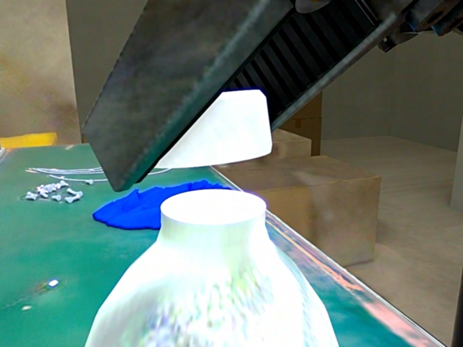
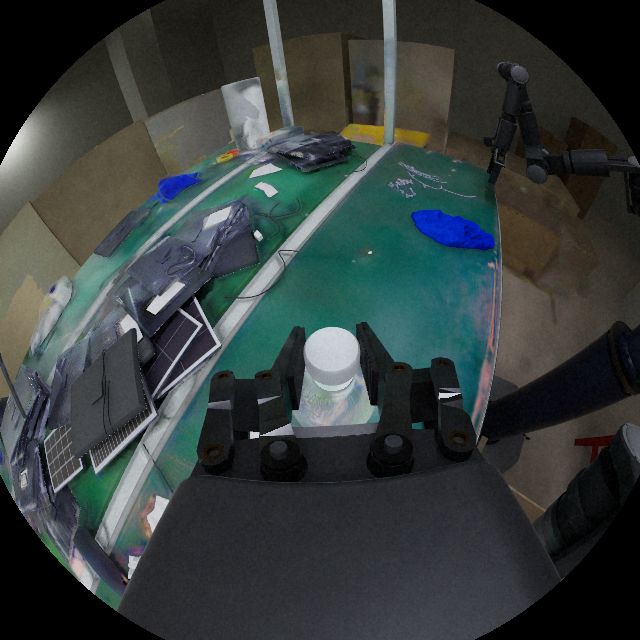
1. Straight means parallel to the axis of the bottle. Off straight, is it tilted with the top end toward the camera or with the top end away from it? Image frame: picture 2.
Top away
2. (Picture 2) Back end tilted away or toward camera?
away
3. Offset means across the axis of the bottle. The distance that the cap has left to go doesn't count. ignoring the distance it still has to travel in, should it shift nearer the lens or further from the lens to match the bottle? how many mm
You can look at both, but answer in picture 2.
nearer the lens, 1.7 mm
